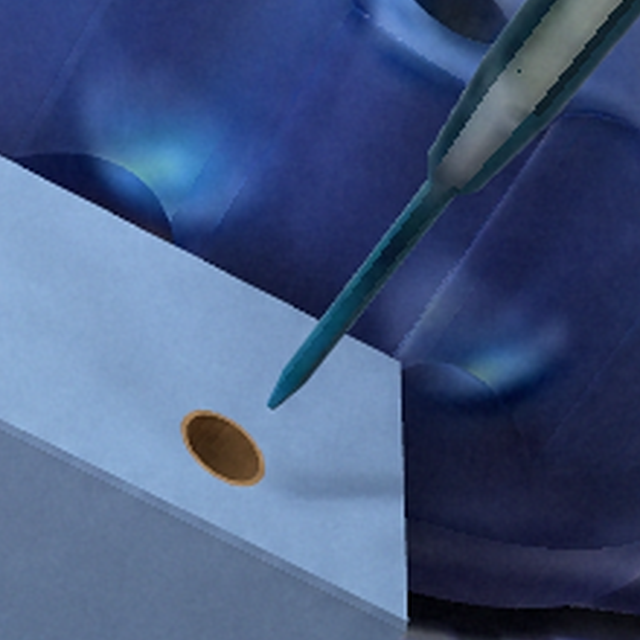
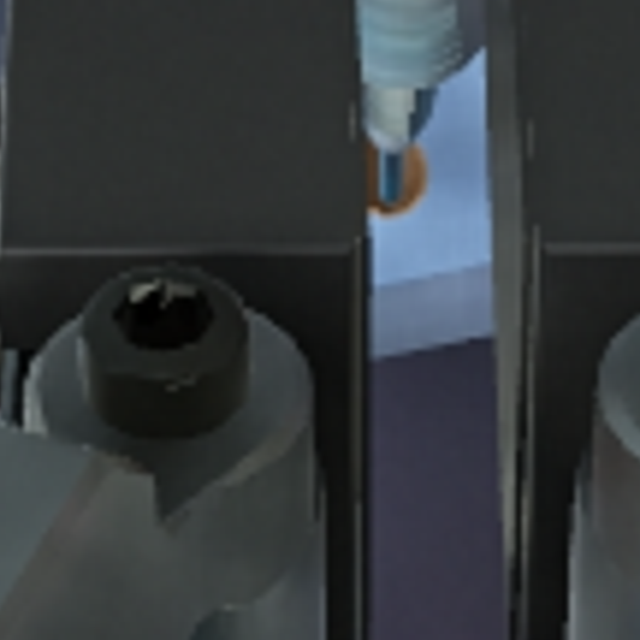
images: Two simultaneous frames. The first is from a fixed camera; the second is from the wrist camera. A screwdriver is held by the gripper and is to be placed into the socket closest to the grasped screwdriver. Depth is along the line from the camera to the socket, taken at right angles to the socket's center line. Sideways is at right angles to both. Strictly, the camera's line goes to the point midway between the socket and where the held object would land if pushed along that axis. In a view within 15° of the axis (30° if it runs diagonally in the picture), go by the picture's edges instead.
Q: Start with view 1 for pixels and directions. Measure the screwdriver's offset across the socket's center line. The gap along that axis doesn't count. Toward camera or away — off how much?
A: 3.6 mm toward the camera.
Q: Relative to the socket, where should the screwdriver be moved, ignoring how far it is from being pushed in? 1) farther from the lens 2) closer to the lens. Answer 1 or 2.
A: 1
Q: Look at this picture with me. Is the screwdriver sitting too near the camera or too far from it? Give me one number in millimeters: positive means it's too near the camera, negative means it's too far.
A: +3.6 mm
